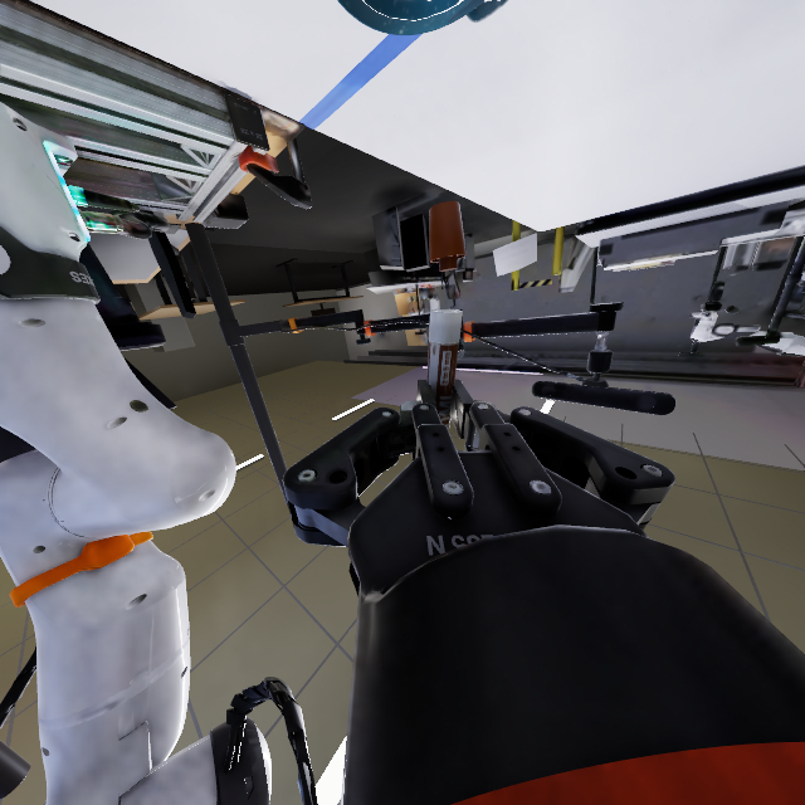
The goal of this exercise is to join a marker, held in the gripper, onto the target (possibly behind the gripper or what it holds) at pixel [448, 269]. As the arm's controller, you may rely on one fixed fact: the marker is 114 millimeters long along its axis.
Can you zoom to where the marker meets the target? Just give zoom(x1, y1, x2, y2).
zoom(370, 220, 520, 370)
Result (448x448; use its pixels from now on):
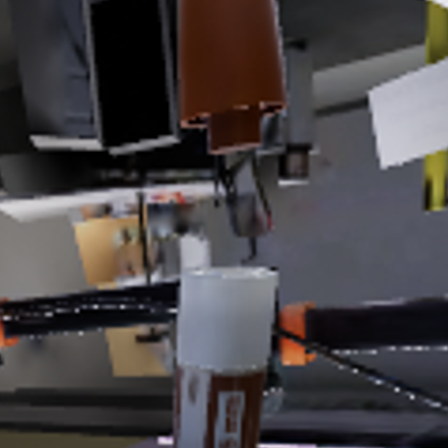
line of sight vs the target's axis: 85.1°
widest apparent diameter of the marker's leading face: 97 px
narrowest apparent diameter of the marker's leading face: 10 px

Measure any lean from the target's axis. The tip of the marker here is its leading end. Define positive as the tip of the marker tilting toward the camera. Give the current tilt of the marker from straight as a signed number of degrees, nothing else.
3.2
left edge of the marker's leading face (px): (181, 269)
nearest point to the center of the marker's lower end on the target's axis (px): (243, 269)
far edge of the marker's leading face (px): (229, 266)

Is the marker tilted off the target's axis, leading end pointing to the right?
yes

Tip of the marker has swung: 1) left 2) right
2

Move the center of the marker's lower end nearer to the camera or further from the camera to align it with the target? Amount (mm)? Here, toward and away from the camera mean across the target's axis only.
Can't tell exactly from this view: somewhere between 7.0 mm nearer and 21.0 mm further. I'd look again from closer, or from another side.
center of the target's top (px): (235, 148)
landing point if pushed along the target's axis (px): (220, 151)
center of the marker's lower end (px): (229, 270)

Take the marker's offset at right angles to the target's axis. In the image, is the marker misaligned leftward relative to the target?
Yes

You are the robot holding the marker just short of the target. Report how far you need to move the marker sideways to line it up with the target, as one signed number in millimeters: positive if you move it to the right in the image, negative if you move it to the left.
+2.6 mm
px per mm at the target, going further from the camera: 0.5
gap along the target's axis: 20.1 mm
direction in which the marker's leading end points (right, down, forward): [0.02, -0.90, -0.43]
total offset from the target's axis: 2.6 mm
